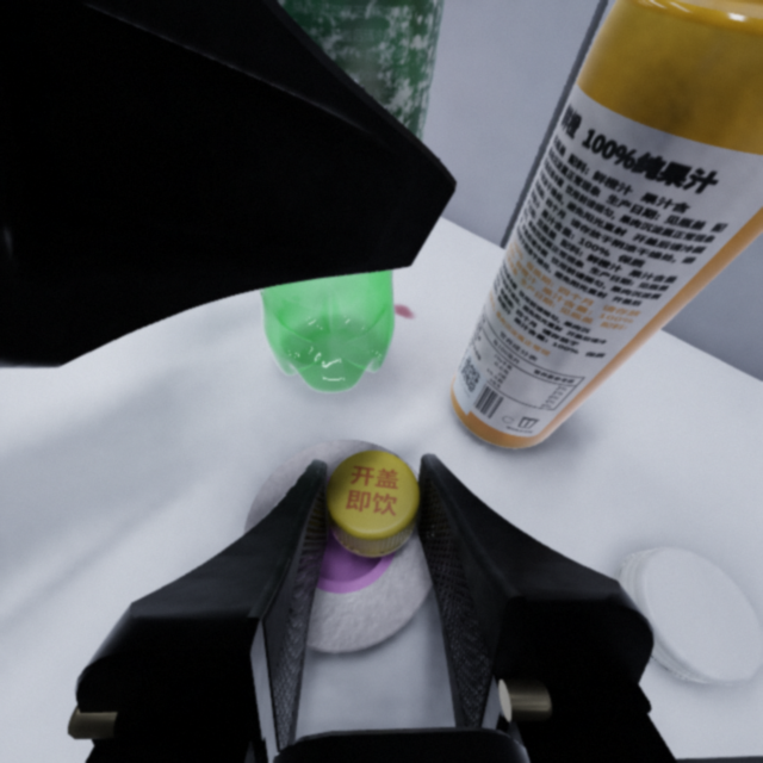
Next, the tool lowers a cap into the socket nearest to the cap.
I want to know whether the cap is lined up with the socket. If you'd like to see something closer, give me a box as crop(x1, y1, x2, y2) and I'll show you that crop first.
crop(250, 390, 480, 620)
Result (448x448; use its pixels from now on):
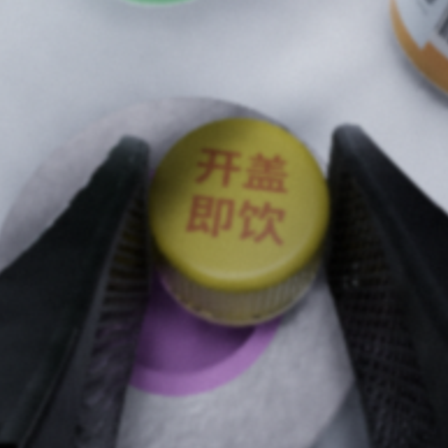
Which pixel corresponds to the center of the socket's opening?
(182, 269)
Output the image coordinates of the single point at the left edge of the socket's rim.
(91, 268)
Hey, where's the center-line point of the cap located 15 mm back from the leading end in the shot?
(239, 198)
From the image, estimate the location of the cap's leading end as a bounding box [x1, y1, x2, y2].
[152, 157, 322, 326]
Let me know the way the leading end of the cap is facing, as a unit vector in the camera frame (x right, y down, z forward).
[-0.04, 0.67, 0.74]
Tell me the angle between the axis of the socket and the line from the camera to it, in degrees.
12°
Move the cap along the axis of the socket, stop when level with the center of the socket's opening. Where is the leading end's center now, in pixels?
(236, 241)
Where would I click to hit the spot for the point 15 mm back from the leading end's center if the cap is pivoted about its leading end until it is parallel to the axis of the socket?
(242, 209)
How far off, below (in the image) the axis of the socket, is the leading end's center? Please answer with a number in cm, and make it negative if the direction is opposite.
-0.51
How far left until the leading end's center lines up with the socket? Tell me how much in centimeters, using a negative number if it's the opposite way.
0.97
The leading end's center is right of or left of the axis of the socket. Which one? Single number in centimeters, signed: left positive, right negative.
-0.97
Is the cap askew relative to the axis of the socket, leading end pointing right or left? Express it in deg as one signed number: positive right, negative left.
2
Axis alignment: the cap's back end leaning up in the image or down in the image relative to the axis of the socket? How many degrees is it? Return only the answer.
up, 7°
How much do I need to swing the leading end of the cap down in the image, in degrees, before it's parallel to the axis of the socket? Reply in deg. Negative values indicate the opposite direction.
-7
